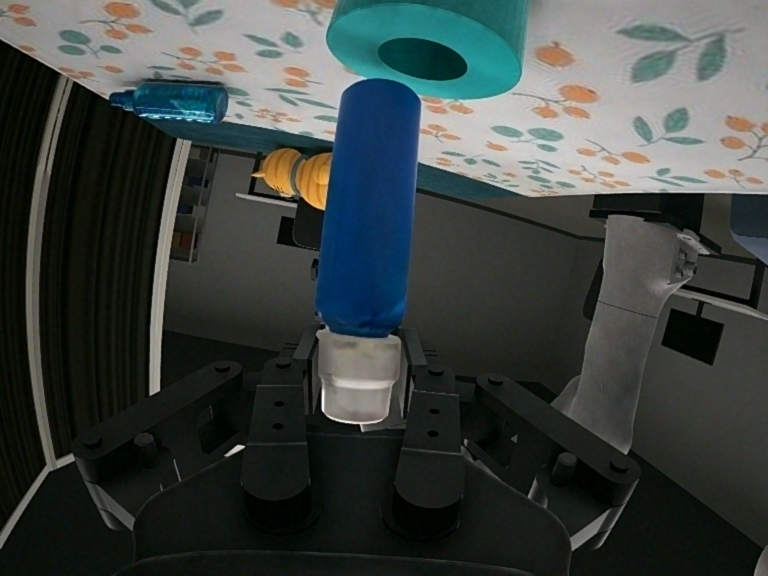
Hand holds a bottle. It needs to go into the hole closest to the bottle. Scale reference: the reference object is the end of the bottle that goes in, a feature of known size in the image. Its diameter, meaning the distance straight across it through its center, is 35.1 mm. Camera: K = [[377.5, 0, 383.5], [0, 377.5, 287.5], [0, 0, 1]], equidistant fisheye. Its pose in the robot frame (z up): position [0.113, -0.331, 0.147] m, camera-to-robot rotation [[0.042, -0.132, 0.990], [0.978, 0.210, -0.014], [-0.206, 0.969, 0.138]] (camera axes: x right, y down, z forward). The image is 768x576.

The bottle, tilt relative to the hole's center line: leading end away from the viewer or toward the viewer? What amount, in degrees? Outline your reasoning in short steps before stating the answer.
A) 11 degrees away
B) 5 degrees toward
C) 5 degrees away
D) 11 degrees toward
If it were straight, the bottle would be seen about 70° from end-on
It's seen about 59° from end-on
Its back end leans 70 - 59 = 11° toward the viewer, so its leading end points away from the viewer
=> A

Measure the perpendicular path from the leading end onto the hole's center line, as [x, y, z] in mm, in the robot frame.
[0.7, 13.9, 0.0]

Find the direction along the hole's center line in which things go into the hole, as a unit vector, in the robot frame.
[0.00, 0.00, -1.00]

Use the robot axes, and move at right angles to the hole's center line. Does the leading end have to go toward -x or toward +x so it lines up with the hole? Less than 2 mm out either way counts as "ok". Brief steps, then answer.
Move to the right ≈ 13.9 mm, along [0.08, 1.00, 0.00]
Move away from the viewer ≈ -0.4 mm, along [1.00, -0.08, 0.00]
x: 13.9 × 0.08 + -0.4 × 1.0 = 0.7 mm
=> ok

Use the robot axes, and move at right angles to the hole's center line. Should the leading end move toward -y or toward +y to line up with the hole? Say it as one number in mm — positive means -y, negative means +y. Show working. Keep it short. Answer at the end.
Move to the right ≈ 13.9 mm, along [0.08, 1.00, 0.00]
Move away from the viewer ≈ -0.4 mm, along [1.00, -0.08, 0.00]
y: 13.9 × 1.0 + -0.4 × -0.08 = 13.9 mm
=> -13.9

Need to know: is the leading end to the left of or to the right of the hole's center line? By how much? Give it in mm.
Left, 13.9 mm

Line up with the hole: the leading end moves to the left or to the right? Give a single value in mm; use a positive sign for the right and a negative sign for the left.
+13.9

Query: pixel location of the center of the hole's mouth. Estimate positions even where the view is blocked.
[422, 60]

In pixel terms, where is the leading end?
[381, 97]

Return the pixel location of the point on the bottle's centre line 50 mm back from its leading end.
[370, 205]

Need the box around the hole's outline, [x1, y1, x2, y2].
[377, 37, 467, 80]

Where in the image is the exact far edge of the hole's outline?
[416, 77]

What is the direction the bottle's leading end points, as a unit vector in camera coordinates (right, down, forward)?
[0.09, -1.00, 0.03]

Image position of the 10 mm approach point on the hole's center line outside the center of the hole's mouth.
[418, 79]

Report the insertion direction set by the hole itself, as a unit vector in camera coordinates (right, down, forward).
[0.21, -0.97, -0.14]

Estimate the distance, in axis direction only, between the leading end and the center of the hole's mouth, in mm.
22.3 mm

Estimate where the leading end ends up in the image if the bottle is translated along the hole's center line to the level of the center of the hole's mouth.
[391, 54]
